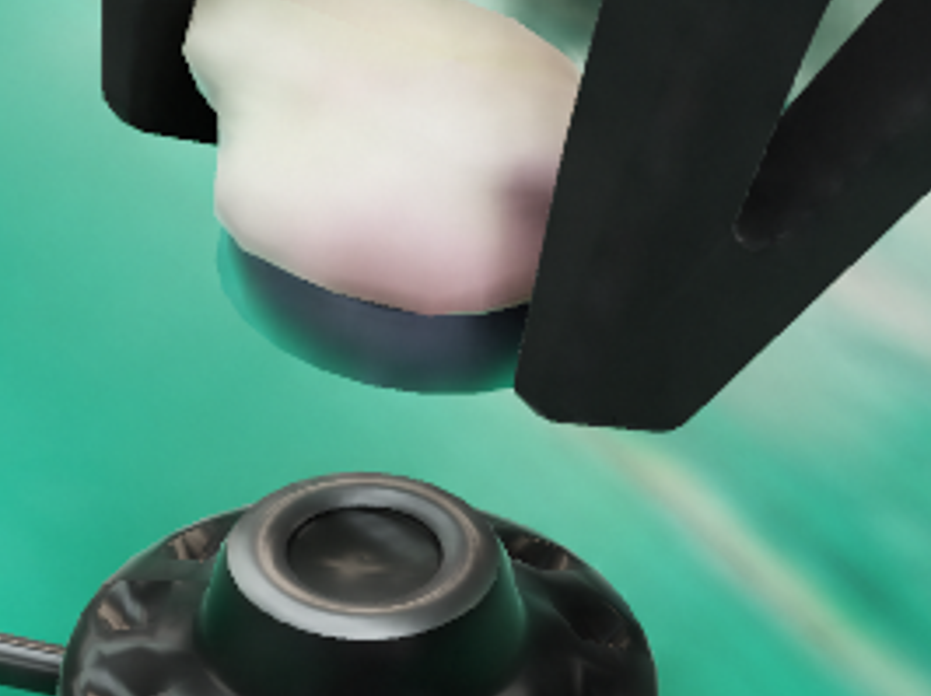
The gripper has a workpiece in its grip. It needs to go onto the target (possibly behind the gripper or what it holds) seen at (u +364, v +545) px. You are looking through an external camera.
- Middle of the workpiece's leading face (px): (414, 277)
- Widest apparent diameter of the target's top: 282 px
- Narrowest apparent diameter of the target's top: 172 px
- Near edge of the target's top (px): (362, 635)
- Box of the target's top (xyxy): [222, 461, 504, 634]
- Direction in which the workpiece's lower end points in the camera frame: [-0.22, 0.75, 0.63]
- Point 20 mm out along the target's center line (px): (367, 298)
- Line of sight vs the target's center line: 51.5°
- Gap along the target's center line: 19.8 mm
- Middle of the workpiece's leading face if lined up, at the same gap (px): (367, 300)
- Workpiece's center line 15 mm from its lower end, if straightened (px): (419, 74)
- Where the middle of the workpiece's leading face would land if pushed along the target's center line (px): (409, 521)
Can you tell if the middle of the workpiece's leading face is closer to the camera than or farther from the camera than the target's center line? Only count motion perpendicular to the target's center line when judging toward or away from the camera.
Farther
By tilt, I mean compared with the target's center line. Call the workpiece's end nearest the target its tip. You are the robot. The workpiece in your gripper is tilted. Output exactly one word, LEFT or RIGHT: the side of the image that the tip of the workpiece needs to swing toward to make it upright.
RIGHT
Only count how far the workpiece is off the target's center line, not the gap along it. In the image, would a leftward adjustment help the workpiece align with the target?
Yes
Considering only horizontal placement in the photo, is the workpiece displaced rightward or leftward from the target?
It's displaced rightward.
